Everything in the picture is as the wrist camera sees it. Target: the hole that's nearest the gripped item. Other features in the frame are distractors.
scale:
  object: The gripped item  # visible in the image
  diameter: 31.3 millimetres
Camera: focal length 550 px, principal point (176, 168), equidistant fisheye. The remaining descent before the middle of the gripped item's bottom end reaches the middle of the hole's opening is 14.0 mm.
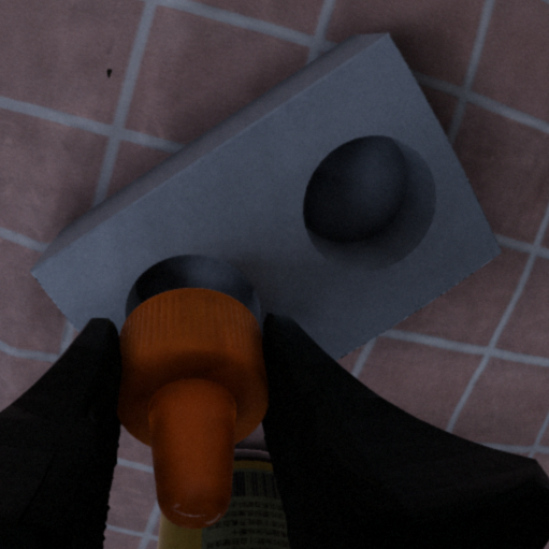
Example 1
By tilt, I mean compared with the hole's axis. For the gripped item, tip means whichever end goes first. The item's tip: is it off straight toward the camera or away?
Toward, by 7°.

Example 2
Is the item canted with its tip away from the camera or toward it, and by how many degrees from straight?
Tip toward the camera, 7°

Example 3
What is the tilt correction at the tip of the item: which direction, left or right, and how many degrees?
Right, 4°

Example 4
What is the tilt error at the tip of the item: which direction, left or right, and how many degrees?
Left, 4°

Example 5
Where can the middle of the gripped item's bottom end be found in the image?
(190, 345)

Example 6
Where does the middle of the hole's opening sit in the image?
(192, 317)

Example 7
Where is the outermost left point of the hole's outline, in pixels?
(125, 312)

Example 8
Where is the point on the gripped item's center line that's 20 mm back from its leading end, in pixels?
(193, 410)

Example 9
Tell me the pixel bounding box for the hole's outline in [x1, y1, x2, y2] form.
[125, 254, 260, 372]

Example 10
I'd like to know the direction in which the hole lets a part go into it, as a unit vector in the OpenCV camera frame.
[0.06, -0.22, 0.97]

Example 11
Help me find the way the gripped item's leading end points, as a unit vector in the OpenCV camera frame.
[0.00, -0.34, 0.94]

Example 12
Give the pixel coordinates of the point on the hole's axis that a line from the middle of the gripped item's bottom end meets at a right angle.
(190, 346)

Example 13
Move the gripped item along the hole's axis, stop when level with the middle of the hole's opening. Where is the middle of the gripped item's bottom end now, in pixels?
(192, 316)
